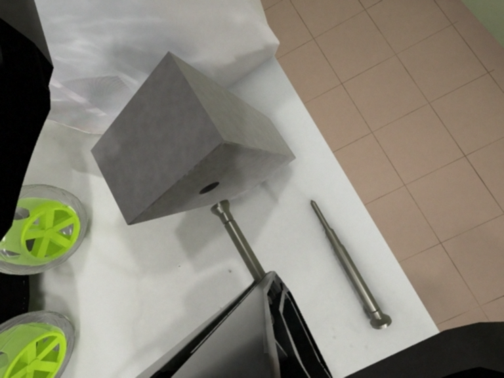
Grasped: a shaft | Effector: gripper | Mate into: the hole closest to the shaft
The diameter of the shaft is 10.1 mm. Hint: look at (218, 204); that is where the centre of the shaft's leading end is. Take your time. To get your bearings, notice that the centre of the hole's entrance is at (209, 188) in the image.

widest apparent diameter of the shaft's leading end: 20 px
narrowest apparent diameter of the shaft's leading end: 6 px
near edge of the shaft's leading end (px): (217, 201)
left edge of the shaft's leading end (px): (209, 209)
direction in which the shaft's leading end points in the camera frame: [-0.52, -0.81, 0.28]
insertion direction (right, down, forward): [-0.52, -0.84, 0.15]
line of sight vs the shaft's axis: 73 degrees
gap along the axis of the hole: 10 mm
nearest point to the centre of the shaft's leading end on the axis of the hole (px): (218, 204)
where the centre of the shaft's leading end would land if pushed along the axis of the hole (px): (209, 188)
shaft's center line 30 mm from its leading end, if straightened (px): (249, 257)
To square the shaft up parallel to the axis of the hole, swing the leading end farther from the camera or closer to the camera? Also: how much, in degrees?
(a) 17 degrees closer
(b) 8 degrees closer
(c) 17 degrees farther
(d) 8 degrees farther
b
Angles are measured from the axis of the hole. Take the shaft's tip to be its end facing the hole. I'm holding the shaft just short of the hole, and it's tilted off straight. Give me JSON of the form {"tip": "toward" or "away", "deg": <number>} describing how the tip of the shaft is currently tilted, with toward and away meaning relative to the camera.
{"tip": "away", "deg": 8}
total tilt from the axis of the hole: 8 degrees
